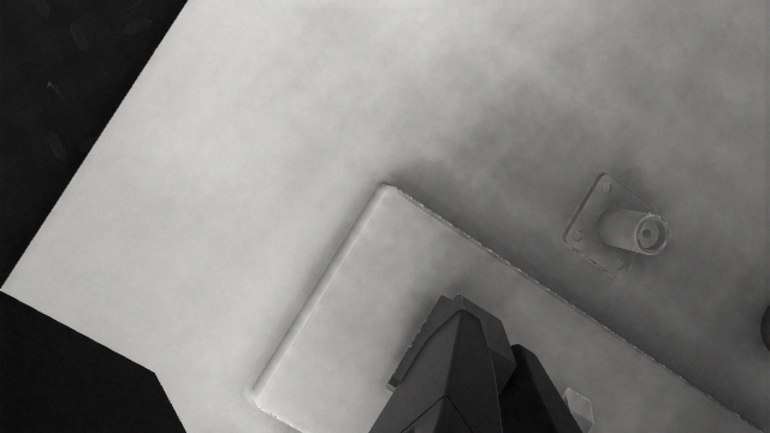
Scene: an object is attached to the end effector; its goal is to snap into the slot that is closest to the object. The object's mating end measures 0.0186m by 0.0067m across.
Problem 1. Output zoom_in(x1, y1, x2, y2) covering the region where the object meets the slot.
zoom_in(300, 173, 560, 433)
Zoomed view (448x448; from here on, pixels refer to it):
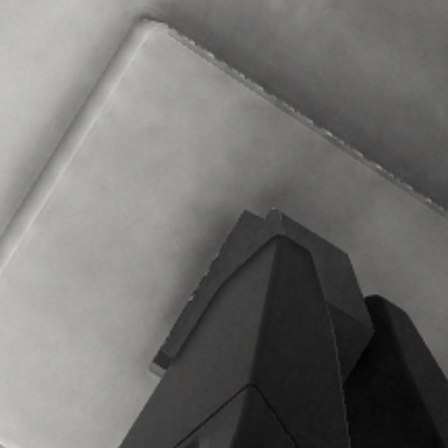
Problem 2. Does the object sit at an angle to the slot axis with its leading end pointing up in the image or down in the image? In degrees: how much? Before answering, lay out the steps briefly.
Leading end at (226, 293)
10 mm back along its center line: (258, 314)
If it were straight, that would be at (258, 314)
The difference has a component of 0.4 px up in the image
At about 8.98 px/mm, that's 0.4 / 8.98 = 0.0 mm
Its back end leans asin(0.0 / 10) = 0° that way
=> 0°
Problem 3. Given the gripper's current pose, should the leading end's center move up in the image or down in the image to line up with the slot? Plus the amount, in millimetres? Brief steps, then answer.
Leading end at (226, 293), slot at (218, 311)
Gap along the axis ≈ 2.7 mm
Pushed straight in, it lands at (218, 287)
Its miss has a component of 24.0 px up in the image
Scale that way ≈ 8.39 px/mm
Offset = 24.0 / 8.39 = 2.9 mm
=> Down, 2.9 mm
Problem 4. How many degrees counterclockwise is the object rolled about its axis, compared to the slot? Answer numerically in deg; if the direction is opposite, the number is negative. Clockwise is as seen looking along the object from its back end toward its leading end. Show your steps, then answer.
Across its leading end, its midline runs from (184, 363) to (267, 223)
Matched to the slot, that would run from (184, 362) to (267, 224)
So it's rolled about 1° counterclockwise
=> 1
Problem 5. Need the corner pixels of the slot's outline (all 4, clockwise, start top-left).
(236, 224), (286, 256), (200, 398), (148, 368)
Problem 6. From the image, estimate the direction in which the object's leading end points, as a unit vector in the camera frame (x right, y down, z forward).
[-0.30, -0.10, 0.95]
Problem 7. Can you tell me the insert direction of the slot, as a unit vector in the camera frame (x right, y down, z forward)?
[-0.30, -0.10, 0.95]
